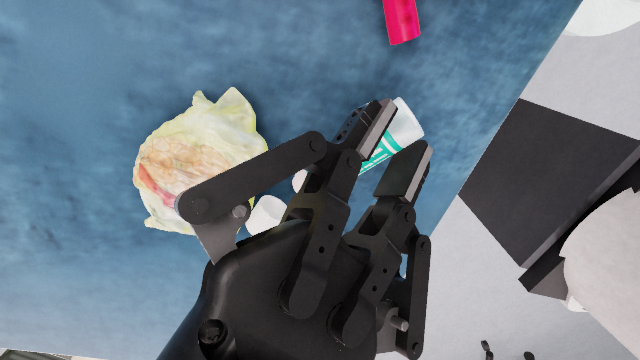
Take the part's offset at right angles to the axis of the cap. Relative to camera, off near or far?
Near
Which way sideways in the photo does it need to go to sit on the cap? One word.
left
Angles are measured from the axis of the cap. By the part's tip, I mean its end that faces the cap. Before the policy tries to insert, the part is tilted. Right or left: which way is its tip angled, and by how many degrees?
Left, 15 degrees
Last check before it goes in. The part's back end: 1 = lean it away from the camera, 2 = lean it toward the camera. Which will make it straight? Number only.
1
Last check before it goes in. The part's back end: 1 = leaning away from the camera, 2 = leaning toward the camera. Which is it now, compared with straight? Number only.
2
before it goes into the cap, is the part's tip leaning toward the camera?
no
